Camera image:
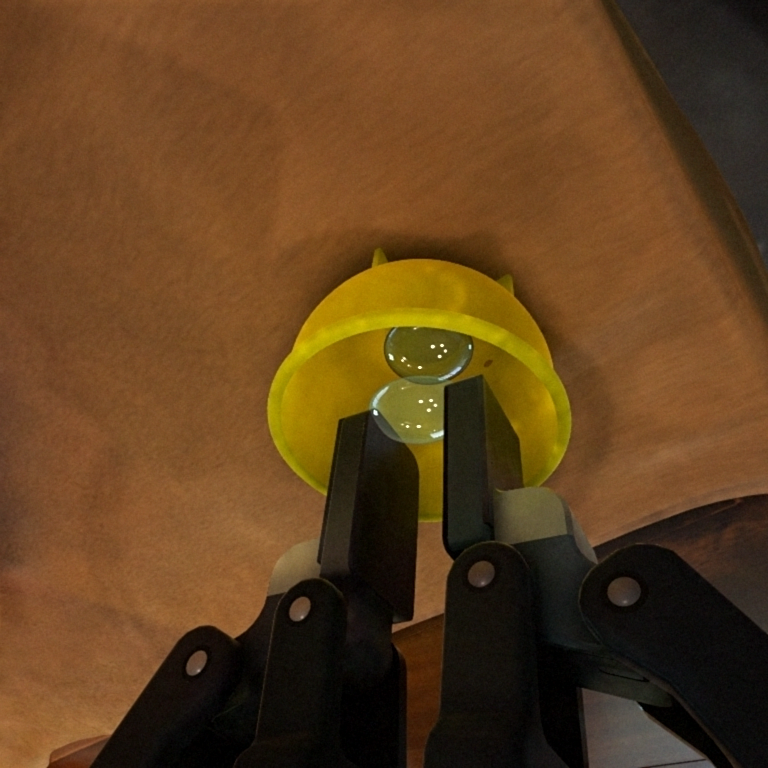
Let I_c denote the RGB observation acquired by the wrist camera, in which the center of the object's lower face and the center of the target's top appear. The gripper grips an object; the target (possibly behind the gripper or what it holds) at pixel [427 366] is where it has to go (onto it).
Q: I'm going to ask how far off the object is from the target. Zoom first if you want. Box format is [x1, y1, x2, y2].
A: [290, 290, 480, 480]
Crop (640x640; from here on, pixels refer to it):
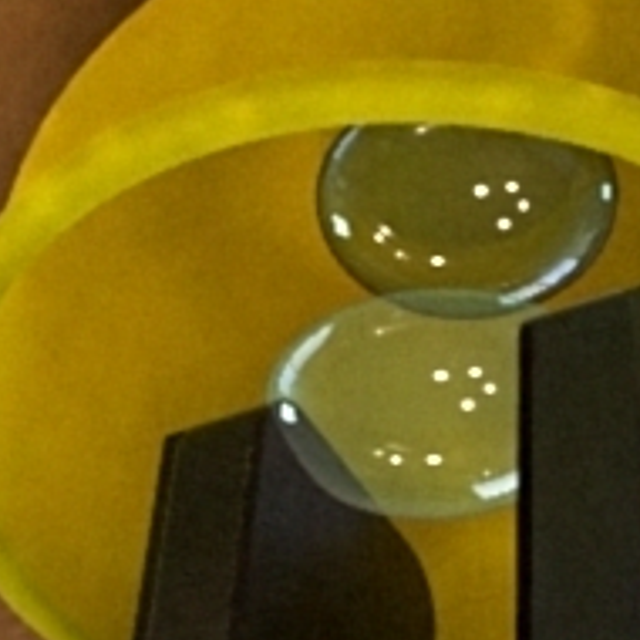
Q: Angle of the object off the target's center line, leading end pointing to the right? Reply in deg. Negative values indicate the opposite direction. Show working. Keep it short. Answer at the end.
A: Leading end at (435, 365)
10 mm back along its center line: (441, 509)
If it were straight, that would be at (427, 489)
The difference has a component of 16.2 px to the right
At about 17.42 px/mm, that's 16.2 / 17.42 = 0.9 mm
Its back end leans asin(0.9 / 10) = 5° that way, so its leading end points to the left
Answer: -5
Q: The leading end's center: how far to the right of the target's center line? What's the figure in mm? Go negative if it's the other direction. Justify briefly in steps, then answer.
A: Leading end at (435, 365), target at (461, 258)
Gap along the axis ≈ 14.5 mm
Pushed straight on, it lands at (446, 208)
Its miss has a component of 18.6 px to the left
Scale that way ≈ 15.28 px/mm
Offset = 18.6 / 15.28 = 1.2 mm
Answer: -1.2
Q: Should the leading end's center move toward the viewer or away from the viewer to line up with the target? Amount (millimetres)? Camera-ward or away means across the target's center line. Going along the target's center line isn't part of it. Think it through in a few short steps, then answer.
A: Leading end at (435, 365), target at (461, 258)
Gap along the axis ≈ 14.5 mm
Pushed straight on, it lands at (446, 208)
Its miss has a component of 49.1 px toward the viewer
Scale that way ≈ 11.4 px/mm
Offset = 49.1 / 11.4 = 4.3 mm
Answer: 4.3 mm away
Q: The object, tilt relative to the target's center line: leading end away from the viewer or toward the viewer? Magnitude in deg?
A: 11° toward
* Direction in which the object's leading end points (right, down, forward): [-0.01, -0.82, 0.58]
